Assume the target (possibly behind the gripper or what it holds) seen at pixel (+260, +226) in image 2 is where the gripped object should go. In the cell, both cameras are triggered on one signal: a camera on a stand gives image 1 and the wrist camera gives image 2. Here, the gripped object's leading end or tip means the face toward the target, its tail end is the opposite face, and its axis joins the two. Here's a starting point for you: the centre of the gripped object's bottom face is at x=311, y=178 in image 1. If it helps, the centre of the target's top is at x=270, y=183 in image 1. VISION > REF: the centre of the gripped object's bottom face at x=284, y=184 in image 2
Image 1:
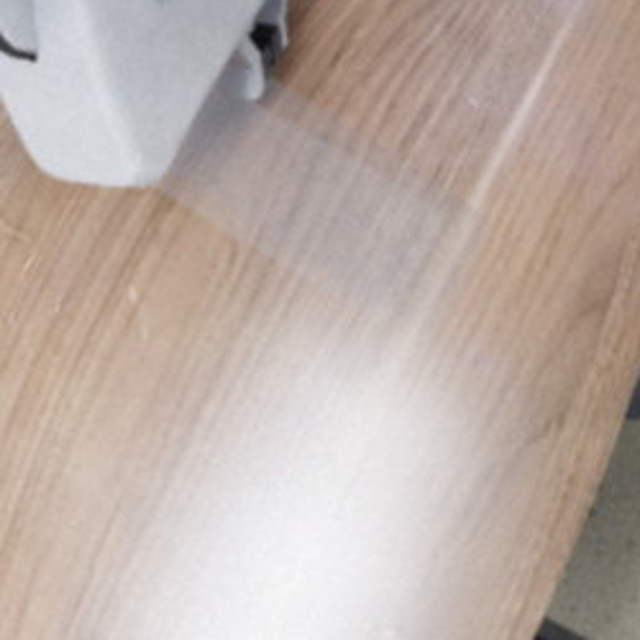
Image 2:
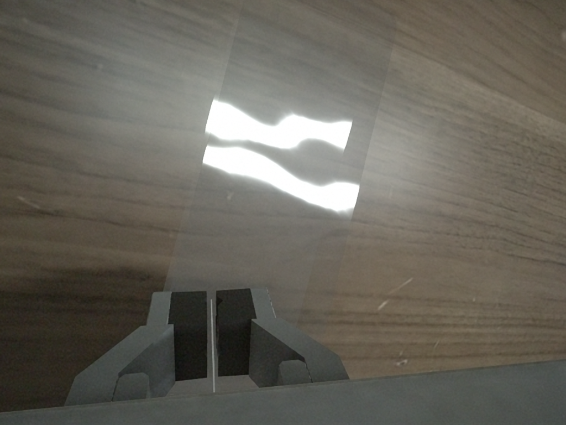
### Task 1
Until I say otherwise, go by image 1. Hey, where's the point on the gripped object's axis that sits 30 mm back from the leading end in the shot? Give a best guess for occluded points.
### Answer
x=323, y=146
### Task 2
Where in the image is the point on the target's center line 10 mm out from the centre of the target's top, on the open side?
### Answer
x=270, y=174
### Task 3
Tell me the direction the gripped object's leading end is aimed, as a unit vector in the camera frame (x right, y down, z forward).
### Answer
[-0.35, 0.18, 0.92]
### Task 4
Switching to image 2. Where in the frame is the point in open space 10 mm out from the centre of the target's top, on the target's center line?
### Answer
x=269, y=230
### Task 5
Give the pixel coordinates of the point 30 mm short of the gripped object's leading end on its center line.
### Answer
x=325, y=183
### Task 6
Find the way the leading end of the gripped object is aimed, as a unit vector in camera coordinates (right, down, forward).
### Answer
[-0.39, -0.05, 0.92]
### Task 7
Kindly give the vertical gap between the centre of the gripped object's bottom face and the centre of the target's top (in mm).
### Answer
21.1 mm
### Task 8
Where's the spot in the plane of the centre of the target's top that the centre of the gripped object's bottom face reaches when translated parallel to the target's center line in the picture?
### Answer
x=264, y=180
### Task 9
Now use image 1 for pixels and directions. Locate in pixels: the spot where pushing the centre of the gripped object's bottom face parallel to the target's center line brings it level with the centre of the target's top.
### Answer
x=308, y=198
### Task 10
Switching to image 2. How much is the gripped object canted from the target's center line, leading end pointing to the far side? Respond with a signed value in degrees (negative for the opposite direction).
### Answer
1
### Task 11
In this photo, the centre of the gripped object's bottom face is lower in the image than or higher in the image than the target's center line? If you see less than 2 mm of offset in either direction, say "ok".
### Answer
higher
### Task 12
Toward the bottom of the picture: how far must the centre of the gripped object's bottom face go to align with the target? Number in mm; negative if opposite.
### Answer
17.9
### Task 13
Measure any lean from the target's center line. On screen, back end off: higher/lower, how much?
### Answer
Higher, 4°
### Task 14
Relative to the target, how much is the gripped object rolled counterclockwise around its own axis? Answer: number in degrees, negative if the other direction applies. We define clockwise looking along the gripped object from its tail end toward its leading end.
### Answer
-1
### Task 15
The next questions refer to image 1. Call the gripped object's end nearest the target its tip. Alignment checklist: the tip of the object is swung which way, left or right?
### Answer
left
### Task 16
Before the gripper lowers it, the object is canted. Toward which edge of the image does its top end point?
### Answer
Right
